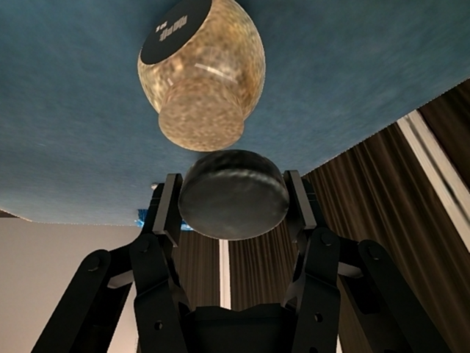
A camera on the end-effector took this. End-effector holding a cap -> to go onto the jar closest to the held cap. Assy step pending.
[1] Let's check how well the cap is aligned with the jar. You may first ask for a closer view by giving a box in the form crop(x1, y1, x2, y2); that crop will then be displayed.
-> crop(110, 20, 330, 240)
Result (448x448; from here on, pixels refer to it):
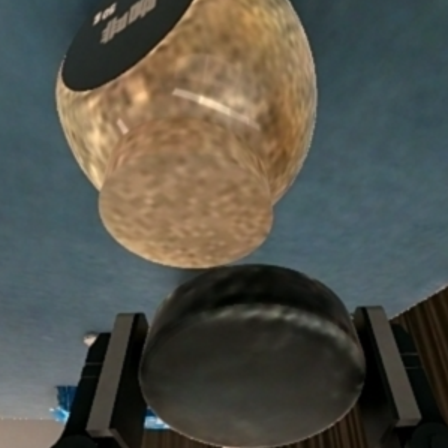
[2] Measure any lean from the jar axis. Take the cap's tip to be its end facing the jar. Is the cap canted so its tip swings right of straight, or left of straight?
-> Right
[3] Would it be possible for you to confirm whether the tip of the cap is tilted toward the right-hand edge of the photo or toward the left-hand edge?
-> It is tilted toward the right-hand edge.
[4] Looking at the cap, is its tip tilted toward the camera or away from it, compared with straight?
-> away
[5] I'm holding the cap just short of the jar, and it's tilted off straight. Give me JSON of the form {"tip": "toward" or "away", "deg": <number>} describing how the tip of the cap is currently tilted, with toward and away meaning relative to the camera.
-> {"tip": "away", "deg": 24}
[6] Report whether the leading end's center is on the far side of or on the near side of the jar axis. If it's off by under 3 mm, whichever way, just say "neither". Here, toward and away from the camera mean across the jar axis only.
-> Far side
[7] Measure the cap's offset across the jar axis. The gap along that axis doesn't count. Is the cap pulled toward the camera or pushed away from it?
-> pushed
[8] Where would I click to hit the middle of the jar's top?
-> (189, 221)
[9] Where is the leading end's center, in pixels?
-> (251, 349)
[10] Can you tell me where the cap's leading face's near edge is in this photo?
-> (259, 263)
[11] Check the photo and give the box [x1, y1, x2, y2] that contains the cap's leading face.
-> [148, 263, 353, 410]
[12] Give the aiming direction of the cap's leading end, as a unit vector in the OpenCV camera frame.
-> [-0.04, -0.65, 0.76]
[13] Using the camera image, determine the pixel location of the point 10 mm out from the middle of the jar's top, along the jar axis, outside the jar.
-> (188, 246)
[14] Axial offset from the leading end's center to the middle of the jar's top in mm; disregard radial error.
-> 38 mm
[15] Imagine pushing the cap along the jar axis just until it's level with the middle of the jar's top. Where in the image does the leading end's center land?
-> (246, 250)
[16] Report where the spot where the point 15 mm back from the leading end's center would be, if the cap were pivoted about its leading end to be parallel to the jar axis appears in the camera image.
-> (254, 396)
